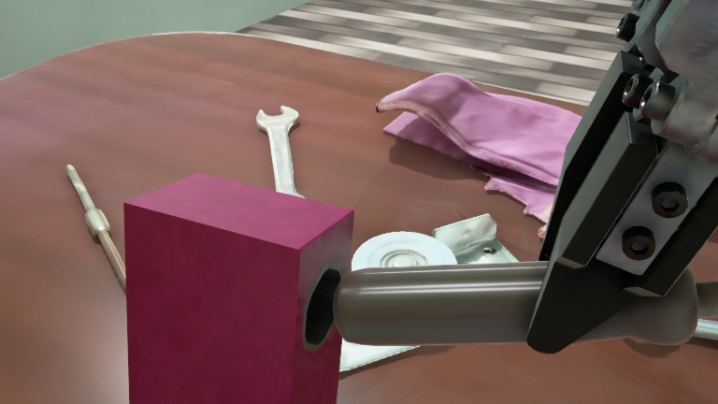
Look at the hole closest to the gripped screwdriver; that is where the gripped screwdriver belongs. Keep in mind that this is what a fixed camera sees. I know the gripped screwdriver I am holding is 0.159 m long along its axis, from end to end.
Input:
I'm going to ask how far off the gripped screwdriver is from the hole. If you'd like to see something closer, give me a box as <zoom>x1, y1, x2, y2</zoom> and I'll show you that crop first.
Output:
<zoom>290, 64, 630, 404</zoom>
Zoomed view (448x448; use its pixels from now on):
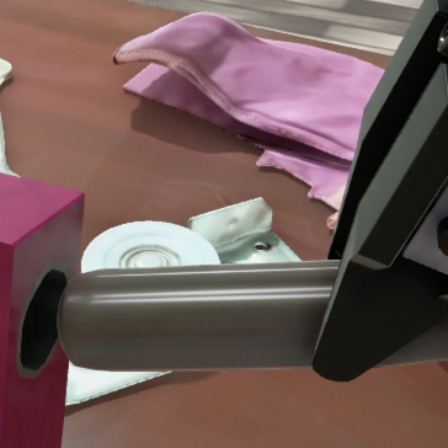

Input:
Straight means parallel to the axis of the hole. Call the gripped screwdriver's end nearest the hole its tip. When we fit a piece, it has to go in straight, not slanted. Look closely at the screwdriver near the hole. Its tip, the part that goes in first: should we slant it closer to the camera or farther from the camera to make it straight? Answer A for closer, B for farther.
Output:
A

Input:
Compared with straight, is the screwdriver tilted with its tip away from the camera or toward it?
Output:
It's tilted with its tip away from the camera.

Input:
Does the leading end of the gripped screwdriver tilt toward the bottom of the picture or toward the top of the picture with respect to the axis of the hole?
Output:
down
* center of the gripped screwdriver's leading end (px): (67, 321)
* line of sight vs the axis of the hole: 69°
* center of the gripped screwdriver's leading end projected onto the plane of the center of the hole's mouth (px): (39, 313)
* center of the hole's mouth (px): (44, 320)
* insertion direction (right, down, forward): [-0.91, -0.21, 0.34]
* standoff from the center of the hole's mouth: 6 mm

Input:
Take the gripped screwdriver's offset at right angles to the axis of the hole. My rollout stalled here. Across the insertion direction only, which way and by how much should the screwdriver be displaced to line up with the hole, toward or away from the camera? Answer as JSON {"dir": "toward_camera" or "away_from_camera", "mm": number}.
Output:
{"dir": "away_from_camera", "mm": 4}

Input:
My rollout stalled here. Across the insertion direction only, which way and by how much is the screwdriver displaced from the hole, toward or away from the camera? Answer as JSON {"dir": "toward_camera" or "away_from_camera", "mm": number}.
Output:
{"dir": "toward_camera", "mm": 4}
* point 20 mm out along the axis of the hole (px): (135, 346)
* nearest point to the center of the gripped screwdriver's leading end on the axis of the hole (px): (71, 328)
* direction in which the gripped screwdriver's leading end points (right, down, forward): [-0.93, 0.08, 0.35]
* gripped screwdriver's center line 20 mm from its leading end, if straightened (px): (161, 349)

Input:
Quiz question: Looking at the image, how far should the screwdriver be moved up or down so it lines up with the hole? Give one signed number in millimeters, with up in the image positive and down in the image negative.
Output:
-1 mm

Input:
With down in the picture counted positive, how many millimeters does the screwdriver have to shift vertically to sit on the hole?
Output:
1 mm
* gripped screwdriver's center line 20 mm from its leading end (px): (163, 319)
